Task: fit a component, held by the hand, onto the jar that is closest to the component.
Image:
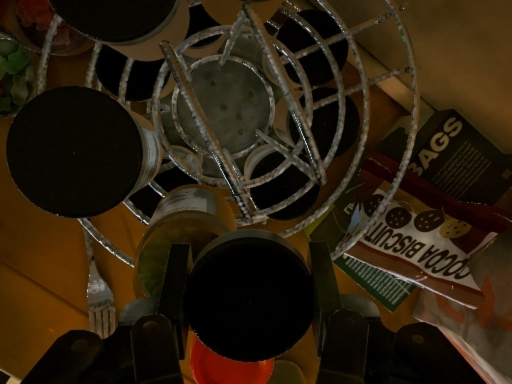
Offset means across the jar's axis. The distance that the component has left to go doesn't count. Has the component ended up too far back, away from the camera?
Yes

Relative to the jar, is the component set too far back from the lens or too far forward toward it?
Too far back from the lens, 3.2 mm.

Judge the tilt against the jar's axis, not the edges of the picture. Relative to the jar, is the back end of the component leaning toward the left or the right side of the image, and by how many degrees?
Toward the left side, 4 degrees

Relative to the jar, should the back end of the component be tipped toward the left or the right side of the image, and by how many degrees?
Toward the right side, 4 degrees

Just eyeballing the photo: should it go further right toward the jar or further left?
It should go further left.

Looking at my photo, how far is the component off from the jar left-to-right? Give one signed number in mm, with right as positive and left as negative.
+22.4 mm
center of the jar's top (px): (189, 268)
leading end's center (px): (250, 288)
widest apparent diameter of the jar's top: 97 px
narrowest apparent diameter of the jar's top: 90 px
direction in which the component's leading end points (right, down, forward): [-0.01, -0.17, 0.99]
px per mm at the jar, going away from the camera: 2.4
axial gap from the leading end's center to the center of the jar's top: 17.1 mm
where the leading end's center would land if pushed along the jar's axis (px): (246, 272)
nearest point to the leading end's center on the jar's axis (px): (187, 284)
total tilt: 5°
